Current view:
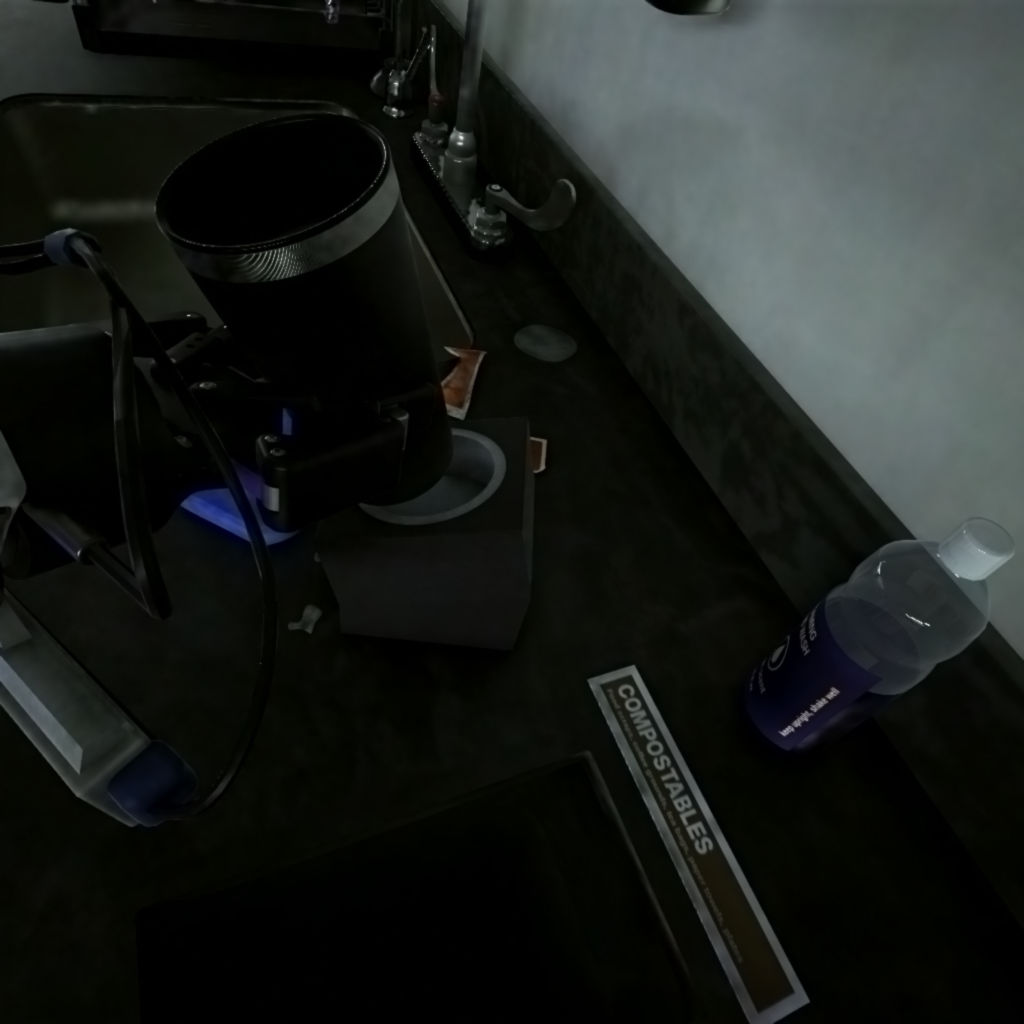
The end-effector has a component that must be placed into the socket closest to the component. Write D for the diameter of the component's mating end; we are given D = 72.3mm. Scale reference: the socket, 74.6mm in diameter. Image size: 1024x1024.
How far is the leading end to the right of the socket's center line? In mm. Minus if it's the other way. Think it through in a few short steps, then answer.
Leading end at [394, 457], socket at [429, 472]
Gap along the axis ≈ 11.8 mm
Pushed straight in, it lands at [398, 473]
Its miss has a component of 30.1 px left
Scale that way ≈ 1.77 px/mm
Offset = 30.1 / 1.77 = 17.0 mm
Final answer: -17.0

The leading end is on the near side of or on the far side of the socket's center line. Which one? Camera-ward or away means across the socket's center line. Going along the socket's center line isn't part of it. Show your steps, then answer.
Leading end at [394, 457], socket at [429, 472]
Gap along the axis ≈ 11.8 mm
Pushed straight in, it lands at [398, 473]
Its miss has a component of 5.9 px to the far side
Scale that way ≈ 1.04 px/mm
Offset = 5.9 / 1.04 = 5.7 mm
Final answer: far side

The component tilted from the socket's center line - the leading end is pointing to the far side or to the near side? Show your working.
If it were straight, the component would be seen about 55° from end-on
It's seen about 42° from end-on
Its back end leans 55 - 42 = 13° to the near side, so its leading end points to the far side
Final answer: far side

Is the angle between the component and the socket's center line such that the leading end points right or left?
right
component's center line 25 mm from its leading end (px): [381, 427]
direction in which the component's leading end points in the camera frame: [0.12, 0.55, 0.82]
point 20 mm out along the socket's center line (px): [422, 443]
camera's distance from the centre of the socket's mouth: 38.3 cm
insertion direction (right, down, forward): [0.11, 0.75, 0.66]
